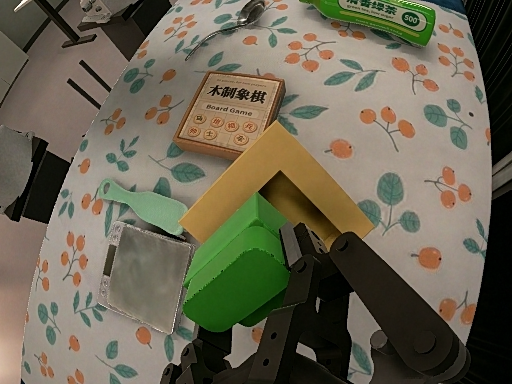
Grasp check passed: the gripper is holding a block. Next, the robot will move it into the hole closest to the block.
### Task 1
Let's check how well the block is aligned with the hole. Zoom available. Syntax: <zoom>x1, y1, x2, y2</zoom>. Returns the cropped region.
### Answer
<zoom>120, 70, 370, 320</zoom>
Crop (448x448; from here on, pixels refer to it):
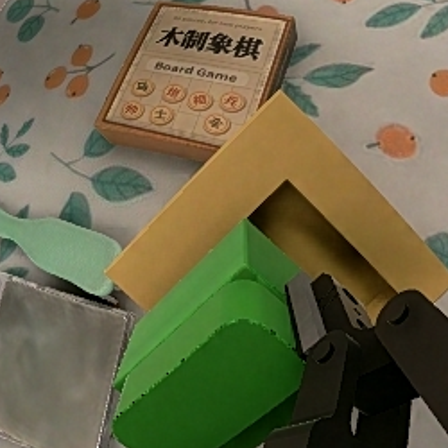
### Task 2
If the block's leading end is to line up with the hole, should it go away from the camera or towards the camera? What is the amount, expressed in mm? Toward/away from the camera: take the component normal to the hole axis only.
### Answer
Towards, 7 mm
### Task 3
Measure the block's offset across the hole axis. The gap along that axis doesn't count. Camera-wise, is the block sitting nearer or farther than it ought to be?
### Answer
farther
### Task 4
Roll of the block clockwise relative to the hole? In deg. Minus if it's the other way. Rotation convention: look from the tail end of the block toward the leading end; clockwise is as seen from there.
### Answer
-1
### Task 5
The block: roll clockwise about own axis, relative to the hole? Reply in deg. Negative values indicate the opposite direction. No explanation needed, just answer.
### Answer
-1
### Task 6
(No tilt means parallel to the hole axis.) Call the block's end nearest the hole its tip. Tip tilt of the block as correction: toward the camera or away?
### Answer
As correction, the tip should be tilted 7° away from the camera.
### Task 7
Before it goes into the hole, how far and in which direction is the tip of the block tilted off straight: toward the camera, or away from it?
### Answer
7° toward the camera
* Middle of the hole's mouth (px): [285, 296]
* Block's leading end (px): [247, 326]
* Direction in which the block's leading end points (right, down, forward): [0.00, -0.32, 0.95]
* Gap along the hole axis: 10 mm
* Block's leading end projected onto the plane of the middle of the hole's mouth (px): [247, 316]
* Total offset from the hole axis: 17 mm
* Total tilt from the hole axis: 7 degrees
